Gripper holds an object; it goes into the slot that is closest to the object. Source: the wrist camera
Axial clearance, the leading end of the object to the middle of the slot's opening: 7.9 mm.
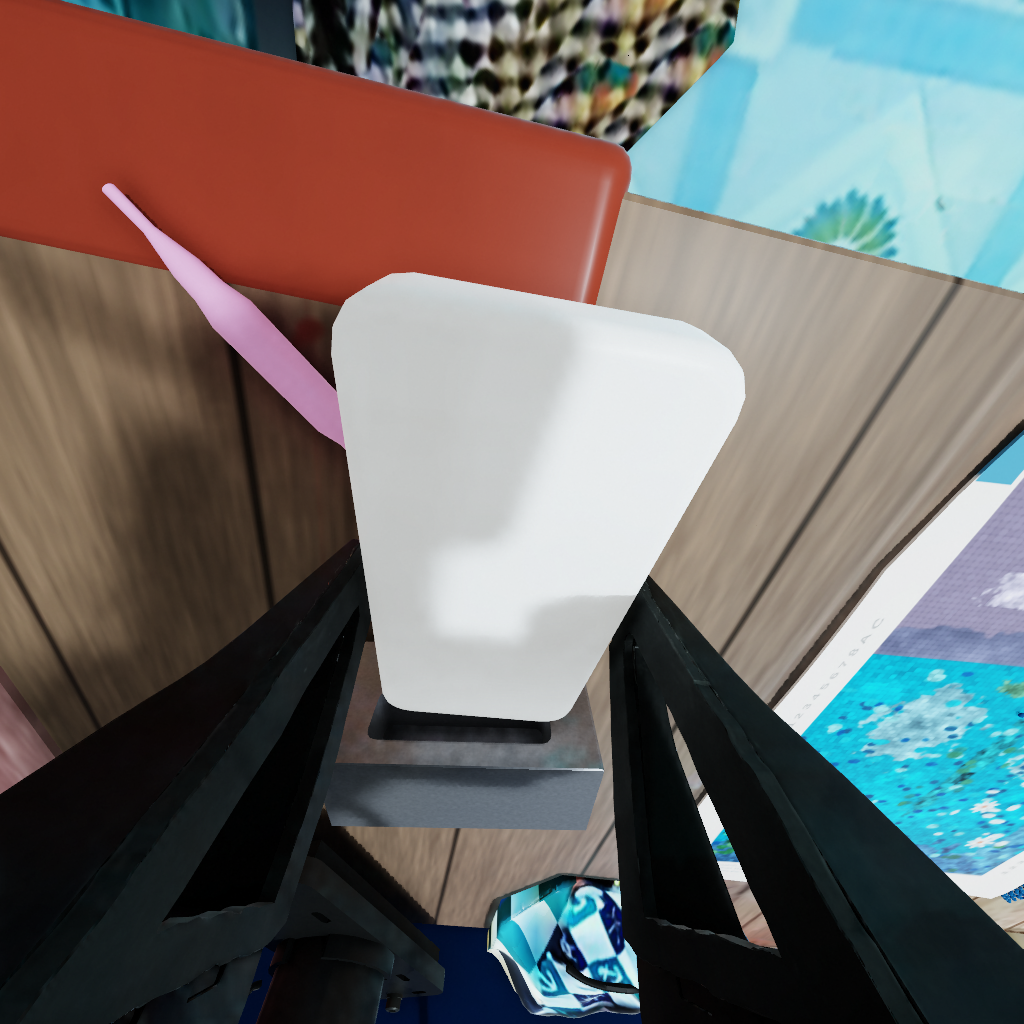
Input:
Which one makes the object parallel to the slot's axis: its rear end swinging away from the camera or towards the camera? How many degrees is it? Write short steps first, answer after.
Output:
If it were straight, the object would be seen about 36° from end-on
It's seen about 24° from end-on
Its rear end leans 36 - 24 = 12° towards the camera, so its leading end points away from the camera
So: 12° away
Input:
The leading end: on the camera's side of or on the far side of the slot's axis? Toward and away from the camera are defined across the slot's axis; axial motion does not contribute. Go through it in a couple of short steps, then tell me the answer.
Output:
Leading end at (478, 693), slot at (462, 715)
Gap along the axis ≈ 7.9 mm
Pushed straight in, it lands at (477, 708)
Its miss has a component of 6.6 px away from the camera
Scale that way ≈ 2.76 px/mm
Offset = 6.6 / 2.76 = 2.4 mm
So: Far side
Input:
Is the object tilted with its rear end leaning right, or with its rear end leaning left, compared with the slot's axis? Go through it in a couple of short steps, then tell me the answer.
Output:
Leading end at (478, 693)
50 mm back along its center line: (497, 605)
If it were straight, that would be at (481, 573)
The difference has a component of 14.5 px right
At about 3.83 px/mm, that's 14.5 / 3.83 = 3.8 mm
Its rear end leans asin(3.8 / 50) = 4° that way, so its leading end points left
So: Right
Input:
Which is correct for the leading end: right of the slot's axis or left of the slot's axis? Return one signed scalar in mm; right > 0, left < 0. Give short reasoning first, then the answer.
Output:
Leading end at (478, 693), slot at (462, 715)
Gap along the axis ≈ 7.9 mm
Pushed straight in, it lands at (477, 708)
Its miss has a component of 15.5 px right
Scale that way ≈ 2.94 px/mm
Offset = 15.5 / 2.94 = 5.3 mm
So: 5.3
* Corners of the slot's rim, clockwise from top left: (381, 690), (547, 695), (552, 744), (364, 739)
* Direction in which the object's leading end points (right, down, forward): [-0.15, 0.75, 0.64]
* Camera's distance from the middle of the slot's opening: 14.4 cm
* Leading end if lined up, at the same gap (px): (462, 700)
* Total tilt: 14°
